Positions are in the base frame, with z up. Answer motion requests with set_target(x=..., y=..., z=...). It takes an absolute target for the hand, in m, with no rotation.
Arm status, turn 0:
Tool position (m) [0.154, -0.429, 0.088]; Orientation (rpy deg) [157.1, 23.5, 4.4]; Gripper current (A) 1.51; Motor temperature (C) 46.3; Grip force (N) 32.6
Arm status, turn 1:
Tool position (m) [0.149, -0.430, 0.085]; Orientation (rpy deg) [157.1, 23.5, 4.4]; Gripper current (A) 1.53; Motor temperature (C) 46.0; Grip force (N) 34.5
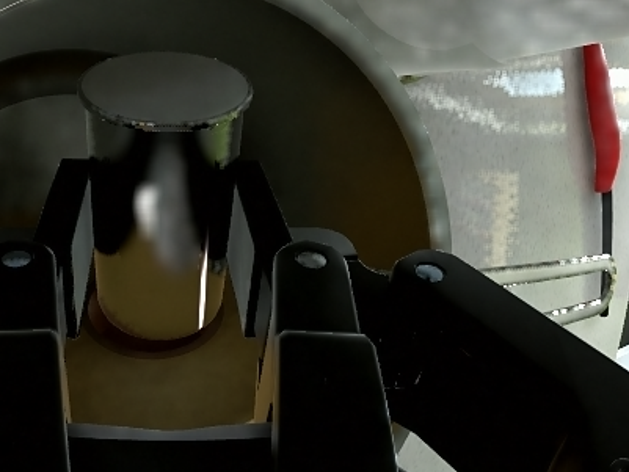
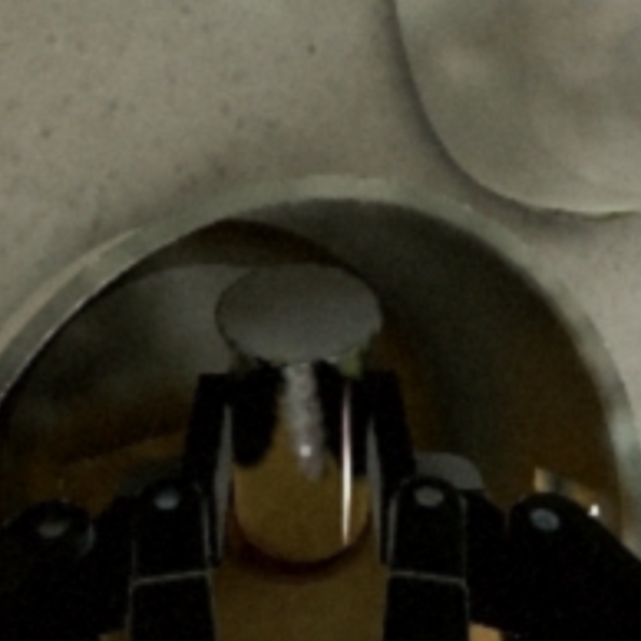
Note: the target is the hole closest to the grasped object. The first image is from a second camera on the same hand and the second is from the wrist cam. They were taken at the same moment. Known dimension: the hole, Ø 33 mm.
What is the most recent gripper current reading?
1.53 A

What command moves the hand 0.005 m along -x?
set_target(x=0.144, y=-0.430, z=0.085)

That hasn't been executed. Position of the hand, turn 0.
[0.154, -0.429, 0.088]

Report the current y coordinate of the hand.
-0.430
